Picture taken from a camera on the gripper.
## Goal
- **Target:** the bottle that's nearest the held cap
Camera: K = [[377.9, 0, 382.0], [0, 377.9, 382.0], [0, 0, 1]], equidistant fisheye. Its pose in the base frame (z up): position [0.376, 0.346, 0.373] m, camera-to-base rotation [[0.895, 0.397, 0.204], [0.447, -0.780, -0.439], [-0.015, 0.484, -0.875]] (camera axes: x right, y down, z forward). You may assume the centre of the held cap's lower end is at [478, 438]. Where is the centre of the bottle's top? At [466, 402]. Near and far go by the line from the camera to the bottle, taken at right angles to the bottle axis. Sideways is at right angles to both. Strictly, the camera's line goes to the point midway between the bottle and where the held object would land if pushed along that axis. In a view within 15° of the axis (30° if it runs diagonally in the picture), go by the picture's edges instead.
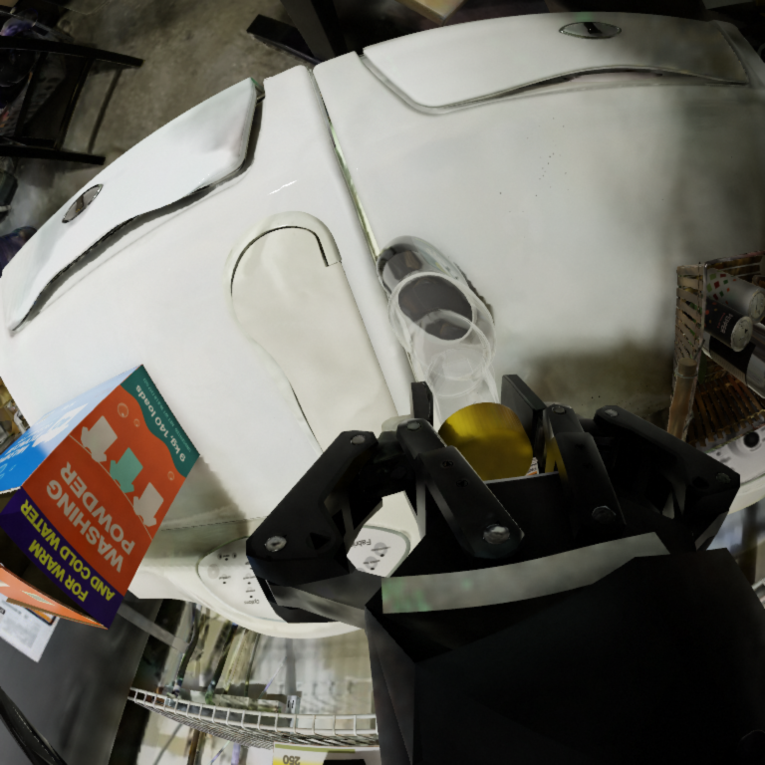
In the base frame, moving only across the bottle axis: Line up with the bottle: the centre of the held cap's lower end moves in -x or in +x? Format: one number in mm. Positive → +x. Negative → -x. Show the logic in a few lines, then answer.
Move right ≈ -0.3 mm, along [0.66, 0.75, 0.00]
Move away from the camera ≈ -6.3 mm, along [0.75, -0.66, 0.00]
x: -0.3 × 0.66 + -6.3 × 0.75 = -4.9 mm
Final answer: -4.9
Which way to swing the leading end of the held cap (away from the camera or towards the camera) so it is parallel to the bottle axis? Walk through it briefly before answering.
If it were straight, the held cap would be seen about 40° from end-on
It's seen about 42° from end-on
Its rear end leans 42 - 40 = 2° away from the camera, so its leading end points towards the camera
Final answer: away
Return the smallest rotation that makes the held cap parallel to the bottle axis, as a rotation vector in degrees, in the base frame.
[-1, -3, 0]
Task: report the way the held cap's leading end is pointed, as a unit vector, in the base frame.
[-0.05, 0.01, -1.00]
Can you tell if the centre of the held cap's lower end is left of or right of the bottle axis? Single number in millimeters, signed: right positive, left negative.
+0.3
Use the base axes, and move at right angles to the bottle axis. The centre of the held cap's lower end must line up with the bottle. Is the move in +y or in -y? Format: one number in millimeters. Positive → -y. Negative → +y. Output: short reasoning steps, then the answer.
Move right ≈ -0.3 mm, along [0.66, 0.75, 0.00]
Move away from the camera ≈ -6.3 mm, along [0.75, -0.66, 0.00]
y: -0.3 × 0.75 + -6.3 × -0.66 = 3.9 mm
Final answer: -3.9
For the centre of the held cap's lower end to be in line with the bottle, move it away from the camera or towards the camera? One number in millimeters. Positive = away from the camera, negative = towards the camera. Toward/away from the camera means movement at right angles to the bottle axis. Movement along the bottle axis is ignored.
-6.3
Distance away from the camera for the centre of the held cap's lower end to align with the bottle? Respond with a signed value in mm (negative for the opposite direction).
-6.3
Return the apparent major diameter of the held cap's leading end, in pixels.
89 px
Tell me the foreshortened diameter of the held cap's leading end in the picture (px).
66 px
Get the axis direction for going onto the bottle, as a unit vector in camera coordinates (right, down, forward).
[0.02, -0.48, 0.88]
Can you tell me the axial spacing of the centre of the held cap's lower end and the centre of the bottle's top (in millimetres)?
17.4 mm
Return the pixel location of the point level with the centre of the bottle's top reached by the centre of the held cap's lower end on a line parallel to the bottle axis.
[471, 414]
